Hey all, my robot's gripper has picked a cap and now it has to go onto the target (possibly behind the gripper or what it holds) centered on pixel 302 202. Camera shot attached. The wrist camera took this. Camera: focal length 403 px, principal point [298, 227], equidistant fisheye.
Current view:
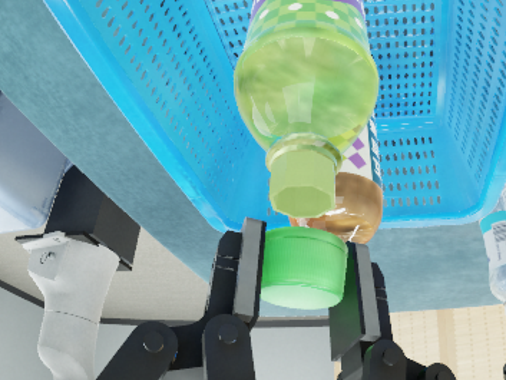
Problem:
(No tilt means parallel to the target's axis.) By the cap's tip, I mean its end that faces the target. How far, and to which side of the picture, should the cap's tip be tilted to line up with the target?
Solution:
3° to the left

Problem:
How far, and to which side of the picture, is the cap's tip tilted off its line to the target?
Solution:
3° to the right

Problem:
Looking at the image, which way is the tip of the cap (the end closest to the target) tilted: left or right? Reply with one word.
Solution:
right

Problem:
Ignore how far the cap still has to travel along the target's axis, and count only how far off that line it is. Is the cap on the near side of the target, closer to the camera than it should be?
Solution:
Yes

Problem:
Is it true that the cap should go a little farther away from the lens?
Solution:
Yes

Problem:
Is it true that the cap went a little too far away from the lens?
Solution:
No
